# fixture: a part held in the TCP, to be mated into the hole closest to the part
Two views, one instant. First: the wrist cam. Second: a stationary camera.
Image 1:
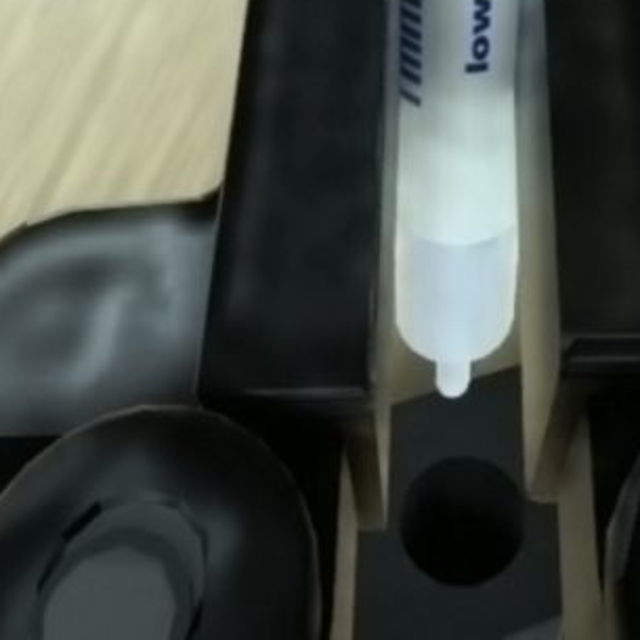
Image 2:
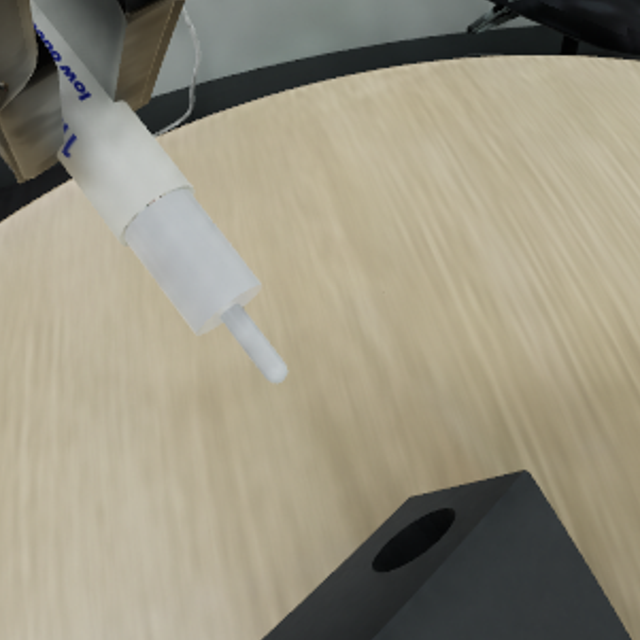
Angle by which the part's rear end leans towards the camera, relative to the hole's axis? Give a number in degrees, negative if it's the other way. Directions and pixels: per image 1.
-1
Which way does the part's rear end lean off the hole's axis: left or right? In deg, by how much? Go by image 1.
1° left
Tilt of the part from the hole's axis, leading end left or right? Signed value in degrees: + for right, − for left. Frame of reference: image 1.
1
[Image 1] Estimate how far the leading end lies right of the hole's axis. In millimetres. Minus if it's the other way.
-1.7
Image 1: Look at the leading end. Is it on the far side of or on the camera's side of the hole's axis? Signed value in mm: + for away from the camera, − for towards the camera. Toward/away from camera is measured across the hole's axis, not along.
-2.6
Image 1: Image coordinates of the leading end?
(452, 389)
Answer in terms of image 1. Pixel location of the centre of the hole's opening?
(462, 518)
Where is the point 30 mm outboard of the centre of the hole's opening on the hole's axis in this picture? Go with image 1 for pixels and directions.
(475, 332)
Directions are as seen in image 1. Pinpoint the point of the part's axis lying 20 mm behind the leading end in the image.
(457, 232)
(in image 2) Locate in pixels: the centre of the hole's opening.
(413, 539)
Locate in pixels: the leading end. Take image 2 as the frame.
(283, 381)
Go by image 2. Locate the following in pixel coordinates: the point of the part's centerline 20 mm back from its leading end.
(181, 247)
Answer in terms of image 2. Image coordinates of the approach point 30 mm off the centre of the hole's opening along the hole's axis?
(270, 344)
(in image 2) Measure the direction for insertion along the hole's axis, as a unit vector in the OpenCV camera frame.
[0.59, 0.80, 0.12]
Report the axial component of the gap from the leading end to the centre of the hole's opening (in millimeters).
25.5
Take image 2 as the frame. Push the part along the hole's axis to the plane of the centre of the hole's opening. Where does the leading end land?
(408, 551)
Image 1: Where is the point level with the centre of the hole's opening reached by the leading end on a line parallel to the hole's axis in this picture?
(444, 544)
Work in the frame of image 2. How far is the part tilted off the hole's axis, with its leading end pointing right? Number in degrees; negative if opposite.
1
